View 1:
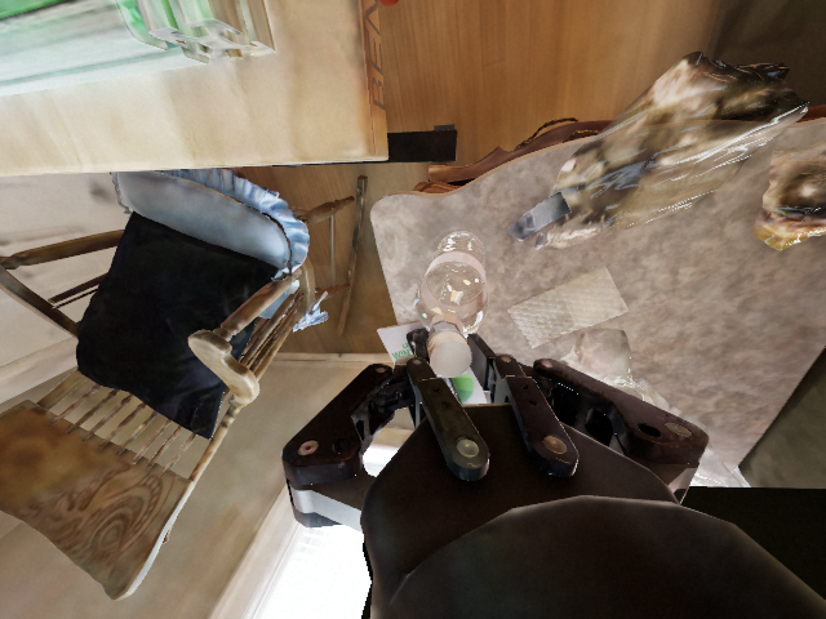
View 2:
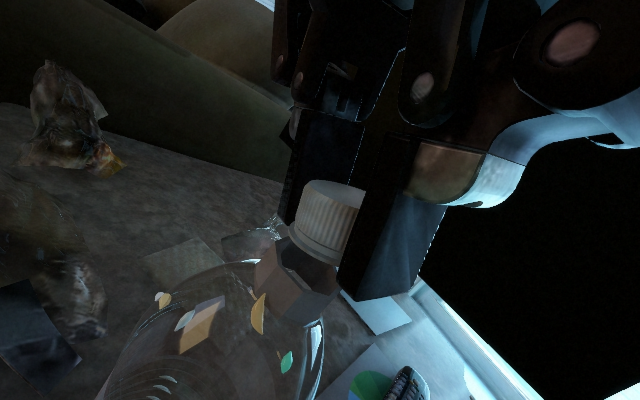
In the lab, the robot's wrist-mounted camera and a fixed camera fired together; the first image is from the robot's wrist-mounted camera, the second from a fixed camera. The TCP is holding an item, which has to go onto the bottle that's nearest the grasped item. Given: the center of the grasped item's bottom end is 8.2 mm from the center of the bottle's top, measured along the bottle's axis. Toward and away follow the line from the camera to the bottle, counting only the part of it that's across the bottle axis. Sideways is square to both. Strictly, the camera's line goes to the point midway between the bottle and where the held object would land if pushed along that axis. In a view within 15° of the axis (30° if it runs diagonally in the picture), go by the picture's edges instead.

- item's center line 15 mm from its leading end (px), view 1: (450, 359)
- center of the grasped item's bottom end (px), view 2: (337, 243)
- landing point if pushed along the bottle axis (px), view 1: (447, 341)
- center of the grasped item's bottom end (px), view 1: (446, 348)
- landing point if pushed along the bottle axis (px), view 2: (321, 261)
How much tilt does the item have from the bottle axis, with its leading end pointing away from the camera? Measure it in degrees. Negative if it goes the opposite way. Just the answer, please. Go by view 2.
0
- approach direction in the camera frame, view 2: [-0.58, 0.75, 0.32]
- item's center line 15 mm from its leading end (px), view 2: (352, 197)
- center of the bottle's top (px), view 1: (444, 334)
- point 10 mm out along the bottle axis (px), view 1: (443, 343)
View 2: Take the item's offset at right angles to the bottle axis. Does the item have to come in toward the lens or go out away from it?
in
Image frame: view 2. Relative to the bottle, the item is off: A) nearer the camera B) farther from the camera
B
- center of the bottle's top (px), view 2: (309, 264)
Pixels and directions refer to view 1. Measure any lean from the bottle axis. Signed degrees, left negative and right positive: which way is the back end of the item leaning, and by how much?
+14°
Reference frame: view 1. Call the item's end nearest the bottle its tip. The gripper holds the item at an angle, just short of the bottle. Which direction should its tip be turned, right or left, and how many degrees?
Right, 14 degrees
